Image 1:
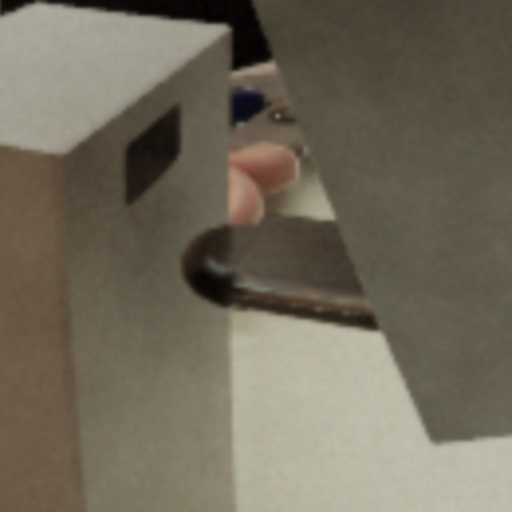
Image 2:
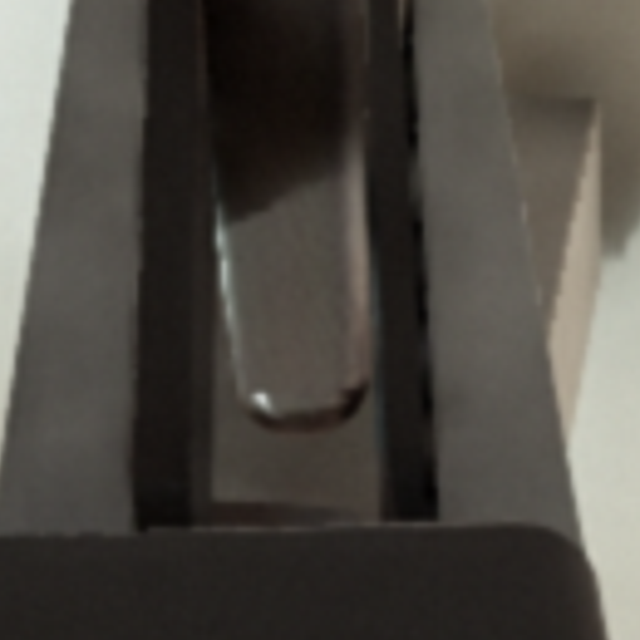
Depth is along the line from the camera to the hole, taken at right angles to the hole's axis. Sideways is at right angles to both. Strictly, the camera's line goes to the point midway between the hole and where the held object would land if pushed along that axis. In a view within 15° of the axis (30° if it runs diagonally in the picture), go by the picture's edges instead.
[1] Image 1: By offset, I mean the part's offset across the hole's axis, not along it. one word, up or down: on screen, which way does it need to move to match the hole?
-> up

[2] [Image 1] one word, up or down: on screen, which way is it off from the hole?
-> down
